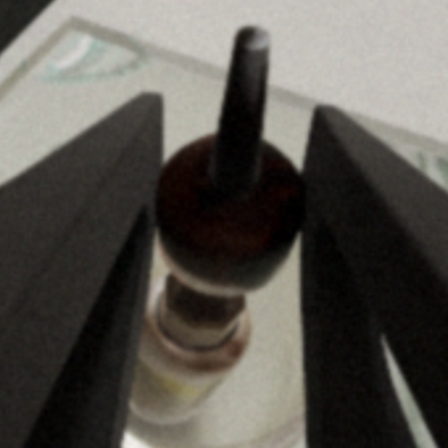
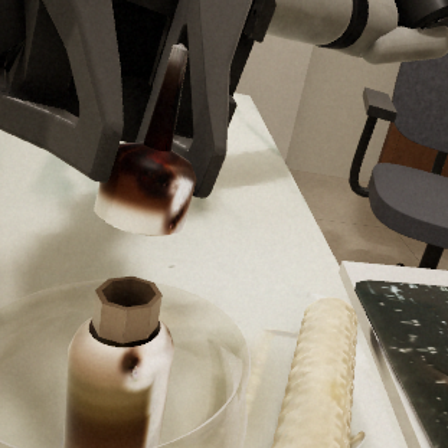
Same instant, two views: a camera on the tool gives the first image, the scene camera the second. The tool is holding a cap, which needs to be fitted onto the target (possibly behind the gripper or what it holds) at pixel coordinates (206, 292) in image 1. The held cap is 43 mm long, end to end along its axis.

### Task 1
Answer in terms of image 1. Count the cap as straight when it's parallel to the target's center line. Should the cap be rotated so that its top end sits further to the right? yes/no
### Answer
yes
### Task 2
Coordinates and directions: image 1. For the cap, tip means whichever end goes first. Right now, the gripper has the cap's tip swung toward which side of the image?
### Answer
Right
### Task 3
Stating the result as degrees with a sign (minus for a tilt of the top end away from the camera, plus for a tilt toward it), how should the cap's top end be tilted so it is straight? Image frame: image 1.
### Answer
-7°
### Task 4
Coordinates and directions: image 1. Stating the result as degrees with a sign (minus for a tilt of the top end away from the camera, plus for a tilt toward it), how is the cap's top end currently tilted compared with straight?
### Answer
+7°
